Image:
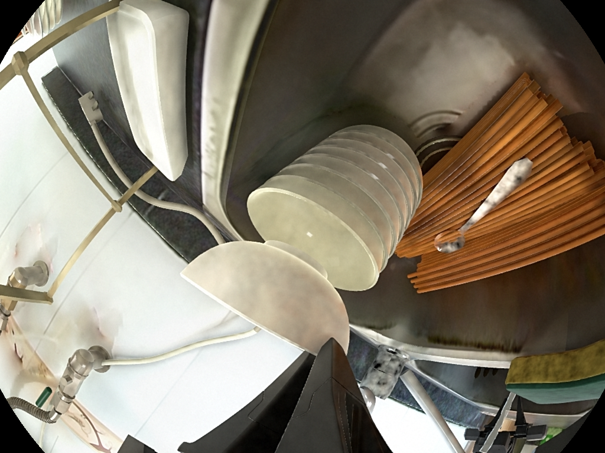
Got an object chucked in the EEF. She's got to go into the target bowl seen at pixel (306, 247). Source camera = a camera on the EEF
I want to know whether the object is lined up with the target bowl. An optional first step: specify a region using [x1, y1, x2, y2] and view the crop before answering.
[180, 70, 460, 350]
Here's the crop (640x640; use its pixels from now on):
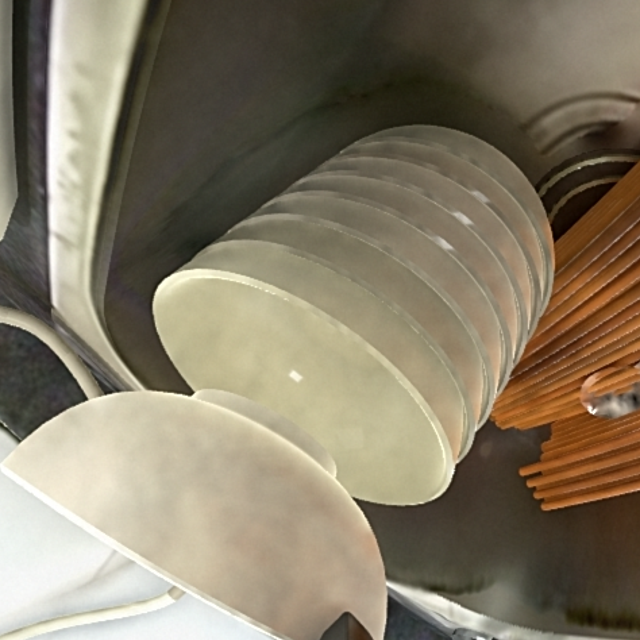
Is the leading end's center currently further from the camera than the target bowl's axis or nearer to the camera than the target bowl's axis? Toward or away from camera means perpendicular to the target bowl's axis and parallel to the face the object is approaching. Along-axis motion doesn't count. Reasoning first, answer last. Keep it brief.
Leading end at (262, 438), target bowl at (289, 405)
Gap along the axis ≈ 17.8 mm
Pushed straight in, it lands at (293, 394)
Its miss has a component of 12.0 px nearer to the camera
Scale that way ≈ 1.24 px/mm
Offset = 12.0 / 1.24 = 9.7 mm
So: Nearer
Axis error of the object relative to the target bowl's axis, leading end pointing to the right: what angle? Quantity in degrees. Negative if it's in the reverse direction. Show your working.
Leading end at (262, 438)
50 mm back along its center line: (178, 583)
If it were straight, that would be at (164, 574)
The difference has a component of 16.8 px to the right
At about 3.6 px/mm, that's 16.8 / 3.6 = 4.7 mm
Its tail end leans asin(4.7 / 50) = 5° that way, so its leading end points to the left
So: -5
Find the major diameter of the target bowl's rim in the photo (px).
334 px
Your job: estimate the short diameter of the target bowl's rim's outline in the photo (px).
139 px
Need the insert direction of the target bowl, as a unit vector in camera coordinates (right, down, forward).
[0.54, -0.72, 0.45]
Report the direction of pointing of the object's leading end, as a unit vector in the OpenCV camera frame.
[0.46, -0.77, 0.45]
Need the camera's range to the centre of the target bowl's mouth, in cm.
17.9 cm
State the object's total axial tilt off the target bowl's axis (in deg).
5°
